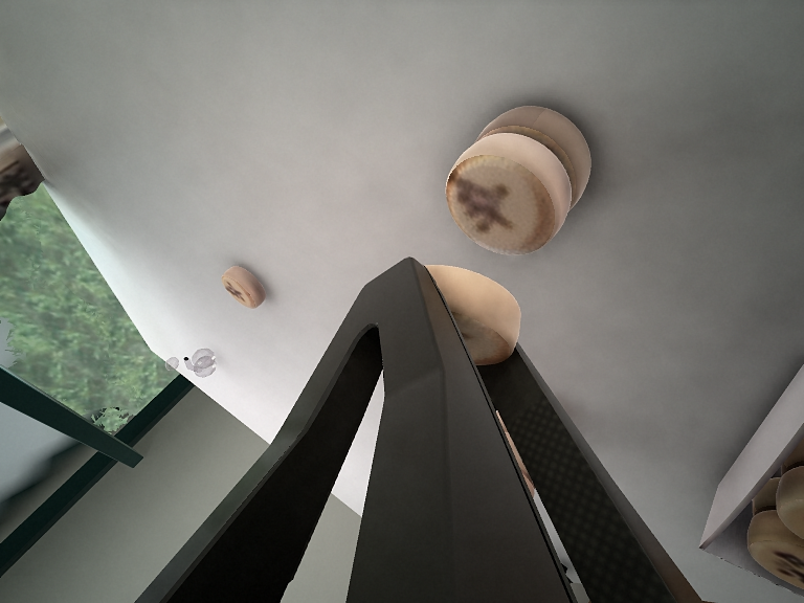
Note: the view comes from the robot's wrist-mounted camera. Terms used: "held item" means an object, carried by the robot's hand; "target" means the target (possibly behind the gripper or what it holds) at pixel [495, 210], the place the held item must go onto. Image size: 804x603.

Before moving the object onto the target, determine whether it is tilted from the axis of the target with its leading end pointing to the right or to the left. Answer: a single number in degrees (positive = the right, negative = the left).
-17
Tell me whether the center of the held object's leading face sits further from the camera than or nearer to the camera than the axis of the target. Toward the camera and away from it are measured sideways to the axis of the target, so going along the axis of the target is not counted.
further
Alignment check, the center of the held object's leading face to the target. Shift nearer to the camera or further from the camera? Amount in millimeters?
7 mm nearer
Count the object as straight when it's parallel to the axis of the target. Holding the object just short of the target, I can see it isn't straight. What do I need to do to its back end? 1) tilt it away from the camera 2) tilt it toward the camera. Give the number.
2
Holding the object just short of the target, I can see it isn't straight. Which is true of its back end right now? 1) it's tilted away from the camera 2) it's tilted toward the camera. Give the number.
1
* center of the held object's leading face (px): (457, 297)
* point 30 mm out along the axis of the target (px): (423, 305)
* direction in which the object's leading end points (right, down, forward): [0.30, -0.86, 0.42]
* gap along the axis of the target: 19 mm
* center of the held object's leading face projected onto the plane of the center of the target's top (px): (497, 242)
